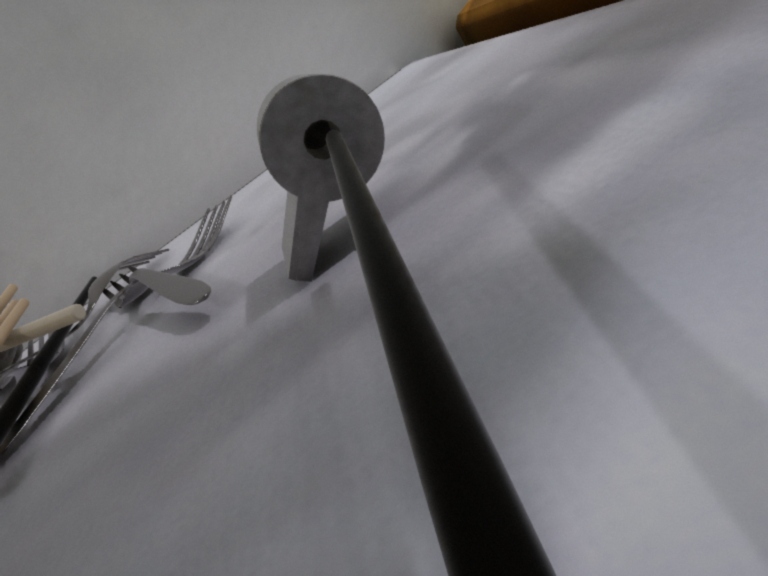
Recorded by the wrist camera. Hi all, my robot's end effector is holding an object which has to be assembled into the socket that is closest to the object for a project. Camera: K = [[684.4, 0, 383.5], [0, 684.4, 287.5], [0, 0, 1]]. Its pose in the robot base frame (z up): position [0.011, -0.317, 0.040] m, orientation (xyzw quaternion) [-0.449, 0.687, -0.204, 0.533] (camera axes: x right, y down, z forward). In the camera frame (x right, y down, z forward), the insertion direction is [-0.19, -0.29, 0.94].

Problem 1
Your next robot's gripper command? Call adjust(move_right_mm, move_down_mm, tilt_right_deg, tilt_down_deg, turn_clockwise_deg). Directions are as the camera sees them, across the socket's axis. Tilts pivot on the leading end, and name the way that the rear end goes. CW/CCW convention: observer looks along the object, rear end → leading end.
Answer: adjust(-1.8, 1.4, 3, -7, 0)

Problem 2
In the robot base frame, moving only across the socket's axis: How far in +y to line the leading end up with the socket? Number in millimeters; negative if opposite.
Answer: +2.2

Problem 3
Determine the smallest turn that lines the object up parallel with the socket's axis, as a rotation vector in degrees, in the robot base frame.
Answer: [-1, 4, 6]

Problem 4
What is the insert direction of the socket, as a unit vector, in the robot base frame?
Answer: [0.98, 0.20, 0.00]
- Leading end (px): (333, 137)
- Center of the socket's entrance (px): (323, 139)
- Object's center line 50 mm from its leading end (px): (353, 188)
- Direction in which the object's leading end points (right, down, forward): [-0.14, -0.40, 0.90]
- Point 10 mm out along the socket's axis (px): (327, 143)
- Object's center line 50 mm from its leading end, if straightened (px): (364, 159)
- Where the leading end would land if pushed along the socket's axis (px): (329, 134)
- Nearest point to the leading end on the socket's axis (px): (327, 143)
